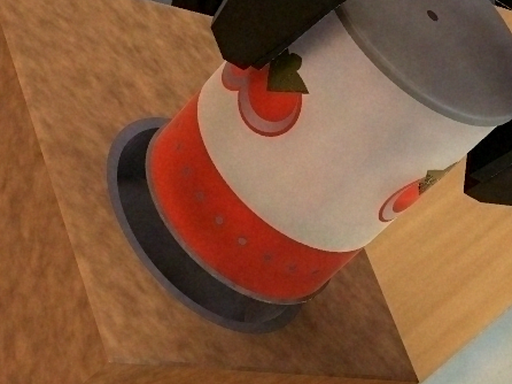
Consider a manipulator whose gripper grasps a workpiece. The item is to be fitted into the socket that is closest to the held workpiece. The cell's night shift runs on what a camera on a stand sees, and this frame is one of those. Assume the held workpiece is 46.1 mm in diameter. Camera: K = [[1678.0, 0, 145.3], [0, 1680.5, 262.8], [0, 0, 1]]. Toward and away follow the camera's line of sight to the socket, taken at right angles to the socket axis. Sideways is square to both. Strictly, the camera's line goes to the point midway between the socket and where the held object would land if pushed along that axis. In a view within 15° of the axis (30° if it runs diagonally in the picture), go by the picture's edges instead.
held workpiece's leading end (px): (241, 208)
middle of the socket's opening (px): (209, 222)
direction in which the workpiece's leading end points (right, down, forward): [-0.54, 0.56, 0.63]
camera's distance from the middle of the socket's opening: 34.5 cm
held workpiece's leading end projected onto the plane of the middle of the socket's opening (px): (210, 234)

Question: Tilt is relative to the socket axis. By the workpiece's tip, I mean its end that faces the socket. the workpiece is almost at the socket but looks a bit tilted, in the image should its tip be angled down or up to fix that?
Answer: its tip should be angled up.

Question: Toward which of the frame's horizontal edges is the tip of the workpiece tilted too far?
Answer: Toward the bottom edge

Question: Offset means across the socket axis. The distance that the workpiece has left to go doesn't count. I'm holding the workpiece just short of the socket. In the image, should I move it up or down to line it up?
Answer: up

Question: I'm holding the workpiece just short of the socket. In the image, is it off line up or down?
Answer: down

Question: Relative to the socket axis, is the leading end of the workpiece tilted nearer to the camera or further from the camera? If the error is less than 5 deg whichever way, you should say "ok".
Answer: ok

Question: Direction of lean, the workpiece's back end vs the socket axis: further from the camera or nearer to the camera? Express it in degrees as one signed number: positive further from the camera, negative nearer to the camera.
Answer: -2.1

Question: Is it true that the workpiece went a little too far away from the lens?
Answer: No

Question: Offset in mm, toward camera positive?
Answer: 2.5 mm
